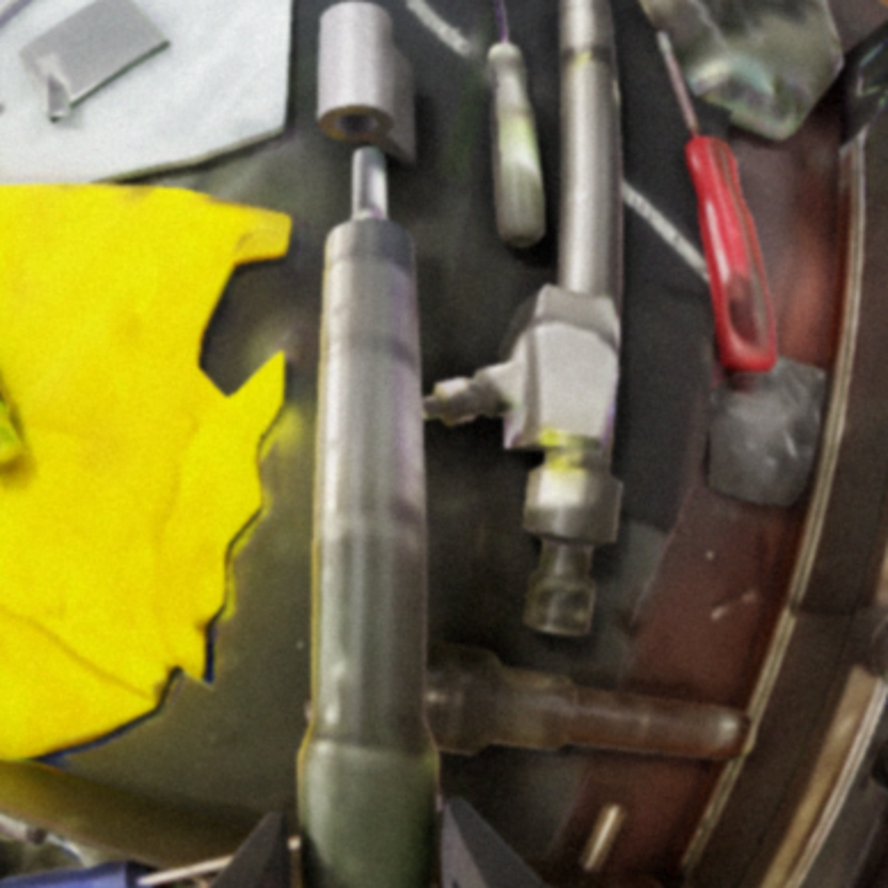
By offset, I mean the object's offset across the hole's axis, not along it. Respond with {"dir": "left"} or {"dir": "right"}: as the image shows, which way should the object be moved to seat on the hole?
{"dir": "left"}

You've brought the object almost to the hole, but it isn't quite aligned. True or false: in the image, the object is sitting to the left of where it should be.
False

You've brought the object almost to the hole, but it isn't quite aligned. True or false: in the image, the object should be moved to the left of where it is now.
True

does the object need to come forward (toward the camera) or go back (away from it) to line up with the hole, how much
back, 7.2 mm

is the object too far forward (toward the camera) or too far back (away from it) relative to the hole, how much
too far forward, 7.2 mm

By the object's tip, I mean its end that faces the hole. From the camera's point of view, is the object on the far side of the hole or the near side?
The near side

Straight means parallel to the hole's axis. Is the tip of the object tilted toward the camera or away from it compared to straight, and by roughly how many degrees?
Away from the camera, 16°

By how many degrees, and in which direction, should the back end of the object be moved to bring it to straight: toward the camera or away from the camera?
16°, away from the camera
